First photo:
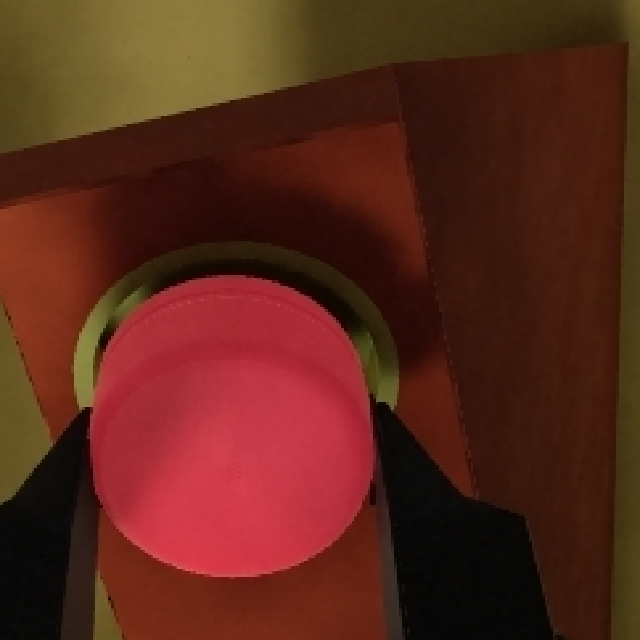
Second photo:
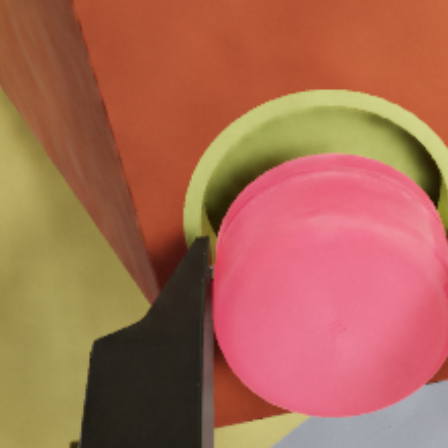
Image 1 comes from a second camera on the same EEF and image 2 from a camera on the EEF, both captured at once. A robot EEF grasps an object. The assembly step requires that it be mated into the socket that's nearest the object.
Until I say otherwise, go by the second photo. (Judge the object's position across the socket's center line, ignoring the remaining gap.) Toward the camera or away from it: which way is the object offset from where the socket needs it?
Away
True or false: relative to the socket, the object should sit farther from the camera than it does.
False
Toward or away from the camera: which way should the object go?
Toward the camera
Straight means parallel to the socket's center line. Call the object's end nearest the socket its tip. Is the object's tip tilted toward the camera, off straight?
Yes.
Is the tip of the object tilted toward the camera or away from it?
toward
